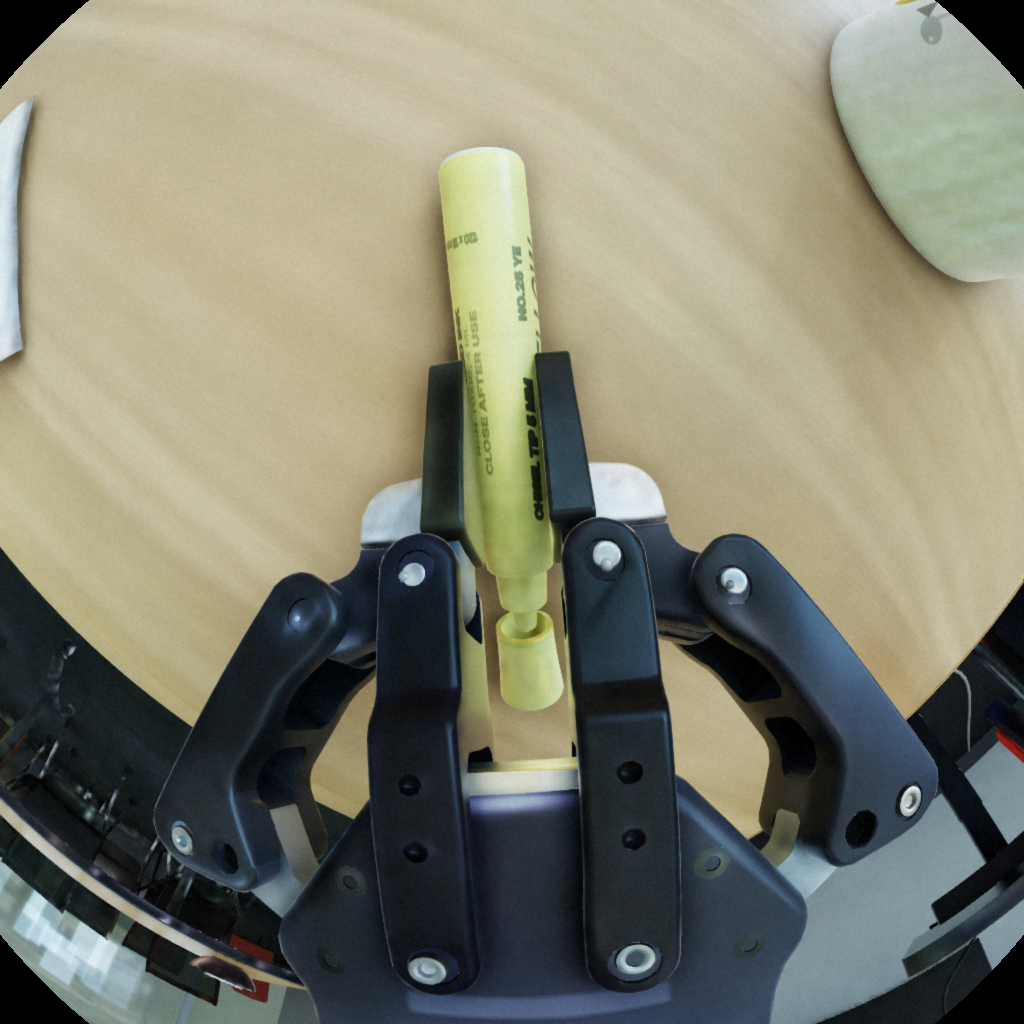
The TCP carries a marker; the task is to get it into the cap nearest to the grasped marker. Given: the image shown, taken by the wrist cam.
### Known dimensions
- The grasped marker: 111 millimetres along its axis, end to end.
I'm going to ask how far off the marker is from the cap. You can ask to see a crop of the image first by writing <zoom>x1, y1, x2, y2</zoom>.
<zoom>440, 490, 670, 720</zoom>
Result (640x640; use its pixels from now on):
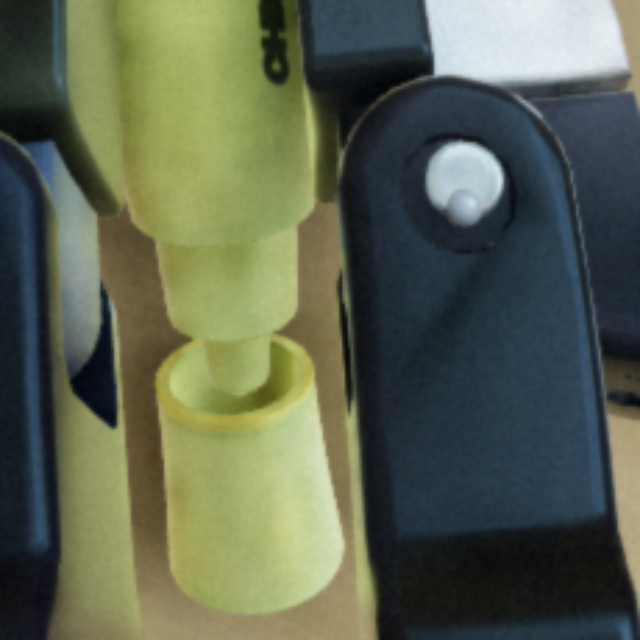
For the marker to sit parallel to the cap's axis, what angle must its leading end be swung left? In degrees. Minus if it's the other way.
-1
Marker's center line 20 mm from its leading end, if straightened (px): (217, 205)
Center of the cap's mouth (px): (234, 374)
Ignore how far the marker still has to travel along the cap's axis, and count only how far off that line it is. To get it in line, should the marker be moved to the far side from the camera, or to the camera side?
To the far side from the camera, 6.9 mm.
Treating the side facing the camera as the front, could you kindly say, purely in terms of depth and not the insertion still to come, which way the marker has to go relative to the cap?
Toward the back
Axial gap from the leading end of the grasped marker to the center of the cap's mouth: 2.6 mm
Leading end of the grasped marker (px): (241, 396)
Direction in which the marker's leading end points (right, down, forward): [0.09, 0.95, 0.31]
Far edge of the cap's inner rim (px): (229, 337)
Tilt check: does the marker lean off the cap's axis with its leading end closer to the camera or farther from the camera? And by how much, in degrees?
4° closer
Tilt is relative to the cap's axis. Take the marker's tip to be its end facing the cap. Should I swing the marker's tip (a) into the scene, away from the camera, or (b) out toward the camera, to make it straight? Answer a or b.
a
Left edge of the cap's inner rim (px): (169, 382)
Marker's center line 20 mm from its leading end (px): (222, 196)
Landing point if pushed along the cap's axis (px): (244, 418)
